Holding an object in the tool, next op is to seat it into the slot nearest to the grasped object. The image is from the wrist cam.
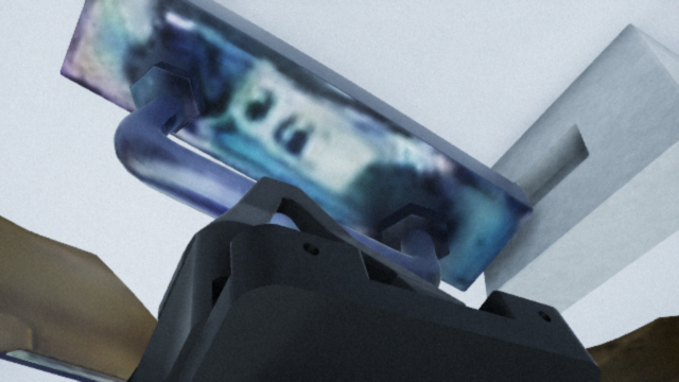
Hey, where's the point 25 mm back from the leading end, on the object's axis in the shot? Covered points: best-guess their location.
[447, 215]

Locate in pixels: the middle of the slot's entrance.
[538, 179]

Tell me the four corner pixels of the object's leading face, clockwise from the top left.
[524, 188], [536, 210], [466, 294], [460, 267]

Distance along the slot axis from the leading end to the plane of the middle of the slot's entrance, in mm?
2.8 mm

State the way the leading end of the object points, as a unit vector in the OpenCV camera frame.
[0.87, 0.47, 0.14]

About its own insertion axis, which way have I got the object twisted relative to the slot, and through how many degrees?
Counterclockwise, through 13 degrees.

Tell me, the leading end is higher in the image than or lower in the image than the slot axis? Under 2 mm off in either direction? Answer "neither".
Lower

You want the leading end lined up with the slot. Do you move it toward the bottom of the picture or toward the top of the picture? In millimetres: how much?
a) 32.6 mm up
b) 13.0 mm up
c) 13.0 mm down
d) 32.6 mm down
a

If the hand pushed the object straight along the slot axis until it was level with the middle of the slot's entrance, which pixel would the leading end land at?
[500, 244]

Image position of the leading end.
[495, 241]

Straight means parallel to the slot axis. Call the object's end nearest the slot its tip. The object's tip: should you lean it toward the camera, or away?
away

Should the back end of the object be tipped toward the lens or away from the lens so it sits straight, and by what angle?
Toward the lens, 5°

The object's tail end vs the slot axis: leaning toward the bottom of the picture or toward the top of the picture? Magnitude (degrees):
1 degree up

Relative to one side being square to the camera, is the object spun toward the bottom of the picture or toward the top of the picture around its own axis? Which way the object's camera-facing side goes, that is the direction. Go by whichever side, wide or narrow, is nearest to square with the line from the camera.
Down

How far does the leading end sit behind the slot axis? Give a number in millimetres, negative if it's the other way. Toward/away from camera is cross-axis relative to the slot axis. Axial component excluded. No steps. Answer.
0.5

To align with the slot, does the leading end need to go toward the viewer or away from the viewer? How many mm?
0.5 mm toward
